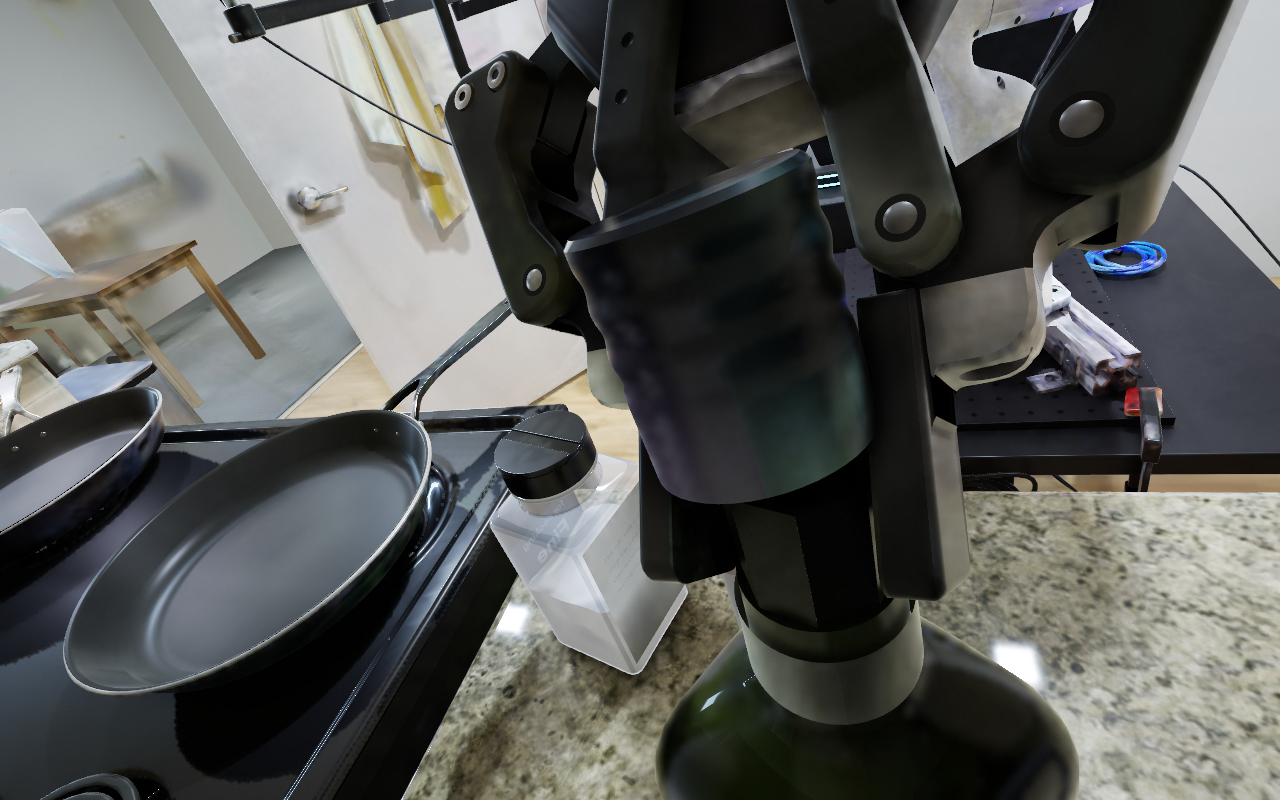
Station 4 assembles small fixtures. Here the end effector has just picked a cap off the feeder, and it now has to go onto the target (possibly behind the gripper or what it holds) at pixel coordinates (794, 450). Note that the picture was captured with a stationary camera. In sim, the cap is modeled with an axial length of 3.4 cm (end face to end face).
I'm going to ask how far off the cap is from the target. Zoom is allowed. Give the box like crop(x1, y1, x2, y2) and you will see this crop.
crop(470, 50, 1100, 680)
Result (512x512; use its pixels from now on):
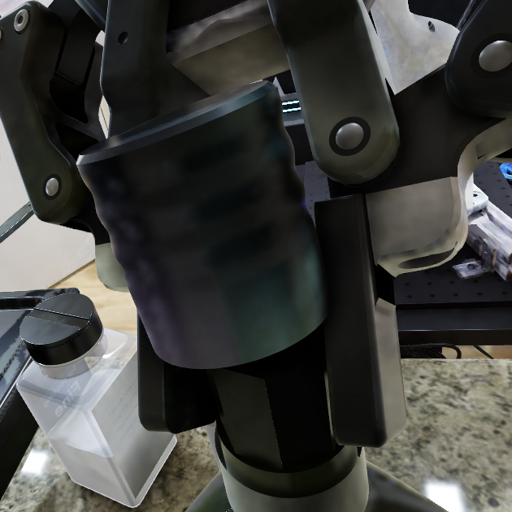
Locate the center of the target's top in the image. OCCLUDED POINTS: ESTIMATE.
[264, 325]
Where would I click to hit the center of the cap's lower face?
[238, 314]
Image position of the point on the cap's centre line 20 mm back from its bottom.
[201, 205]
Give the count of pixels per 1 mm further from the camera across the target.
3.7
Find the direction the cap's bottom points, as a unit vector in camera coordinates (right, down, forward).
[0.35, 0.87, 0.33]
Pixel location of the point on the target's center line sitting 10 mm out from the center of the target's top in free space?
[255, 282]
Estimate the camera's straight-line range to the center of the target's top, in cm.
9.6 cm
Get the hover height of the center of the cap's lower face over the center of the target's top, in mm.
6.8
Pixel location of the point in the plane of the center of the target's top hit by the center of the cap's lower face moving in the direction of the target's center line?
[244, 343]
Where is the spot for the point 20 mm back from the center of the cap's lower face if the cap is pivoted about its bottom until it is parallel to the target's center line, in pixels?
[214, 212]
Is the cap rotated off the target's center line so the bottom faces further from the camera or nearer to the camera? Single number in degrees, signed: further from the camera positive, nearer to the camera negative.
-13.0
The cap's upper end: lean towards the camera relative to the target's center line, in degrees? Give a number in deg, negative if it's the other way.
-13.0
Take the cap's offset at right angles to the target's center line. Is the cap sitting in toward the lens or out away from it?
in
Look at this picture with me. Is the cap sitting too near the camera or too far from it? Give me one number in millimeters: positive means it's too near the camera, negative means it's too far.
+3.8 mm
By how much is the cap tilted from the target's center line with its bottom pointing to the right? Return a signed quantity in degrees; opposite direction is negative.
+5.7
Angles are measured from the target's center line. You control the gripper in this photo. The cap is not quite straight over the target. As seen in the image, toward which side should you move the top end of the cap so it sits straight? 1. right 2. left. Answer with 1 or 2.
1
